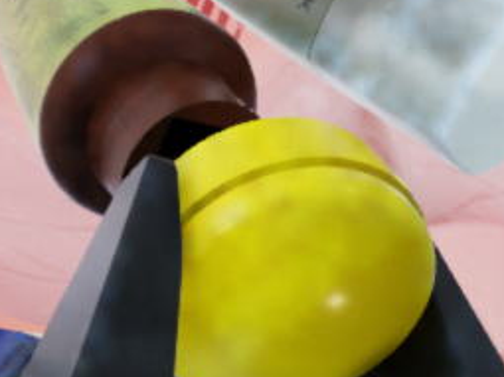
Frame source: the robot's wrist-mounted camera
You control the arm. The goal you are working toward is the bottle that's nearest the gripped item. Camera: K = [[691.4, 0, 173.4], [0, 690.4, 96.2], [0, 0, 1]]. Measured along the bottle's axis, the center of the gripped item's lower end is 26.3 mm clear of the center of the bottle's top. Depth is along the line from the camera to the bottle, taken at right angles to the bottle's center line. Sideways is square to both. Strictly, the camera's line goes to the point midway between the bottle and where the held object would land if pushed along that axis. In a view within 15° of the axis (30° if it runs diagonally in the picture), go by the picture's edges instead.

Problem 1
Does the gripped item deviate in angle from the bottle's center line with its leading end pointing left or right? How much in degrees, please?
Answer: Right, 10 deg
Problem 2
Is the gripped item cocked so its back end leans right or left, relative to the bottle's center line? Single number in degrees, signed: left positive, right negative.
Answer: 10
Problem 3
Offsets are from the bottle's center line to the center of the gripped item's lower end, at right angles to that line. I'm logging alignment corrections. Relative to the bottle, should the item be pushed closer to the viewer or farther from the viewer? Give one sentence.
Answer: It should be pushed farther from the viewer.
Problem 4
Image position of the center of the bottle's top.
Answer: (201, 179)
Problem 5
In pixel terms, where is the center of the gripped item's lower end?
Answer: (264, 234)
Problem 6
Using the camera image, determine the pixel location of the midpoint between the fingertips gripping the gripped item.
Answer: (264, 206)
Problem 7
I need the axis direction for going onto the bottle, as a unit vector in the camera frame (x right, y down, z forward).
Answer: [-0.35, -0.38, 0.86]
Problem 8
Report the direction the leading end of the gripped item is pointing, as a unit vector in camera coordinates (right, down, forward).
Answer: [-0.19, -0.46, 0.87]
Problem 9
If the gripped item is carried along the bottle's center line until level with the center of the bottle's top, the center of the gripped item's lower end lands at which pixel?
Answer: (196, 153)
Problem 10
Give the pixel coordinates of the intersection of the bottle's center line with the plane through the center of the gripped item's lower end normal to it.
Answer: (269, 262)
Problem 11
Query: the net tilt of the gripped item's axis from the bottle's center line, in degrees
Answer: 11 deg
